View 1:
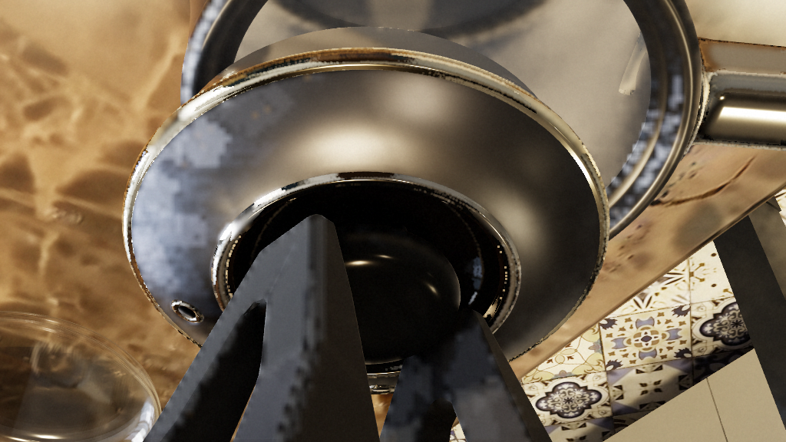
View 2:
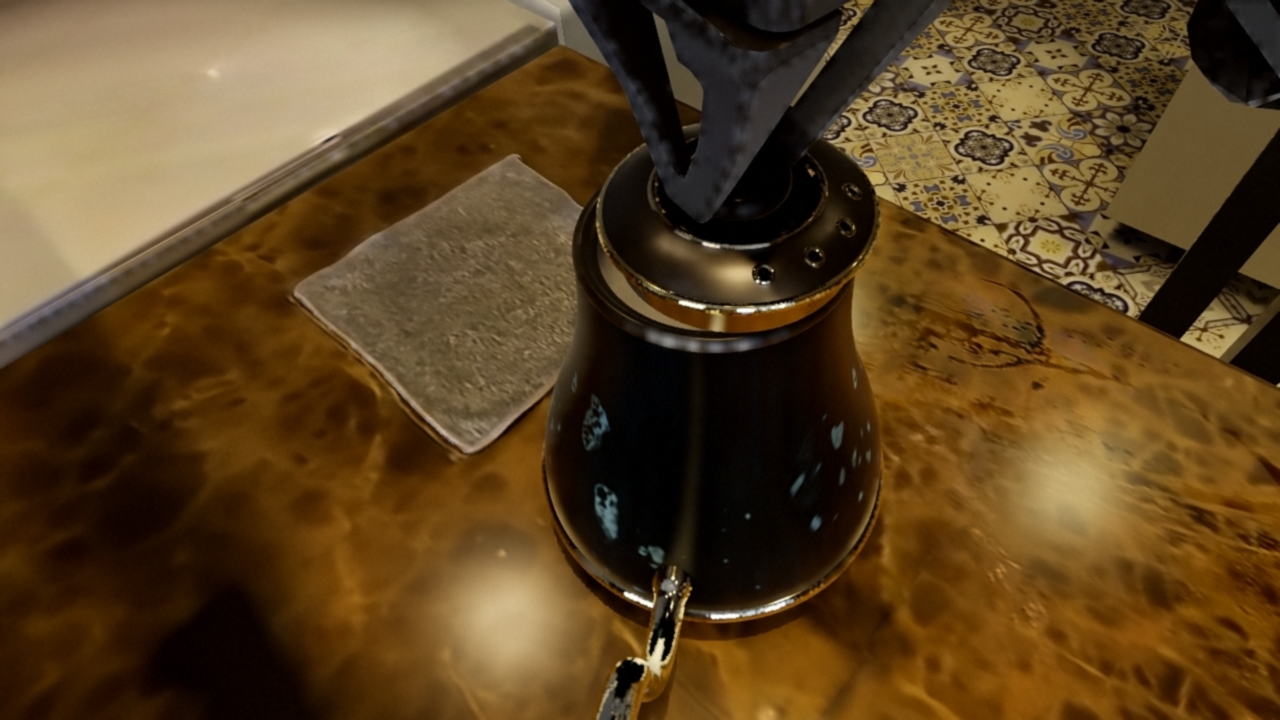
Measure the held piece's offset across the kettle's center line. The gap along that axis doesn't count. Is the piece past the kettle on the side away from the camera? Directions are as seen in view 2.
No

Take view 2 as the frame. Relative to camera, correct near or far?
Far

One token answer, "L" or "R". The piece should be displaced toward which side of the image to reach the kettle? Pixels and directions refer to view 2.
L

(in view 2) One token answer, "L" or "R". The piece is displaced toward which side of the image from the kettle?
R

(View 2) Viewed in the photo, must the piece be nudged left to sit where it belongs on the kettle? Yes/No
Yes
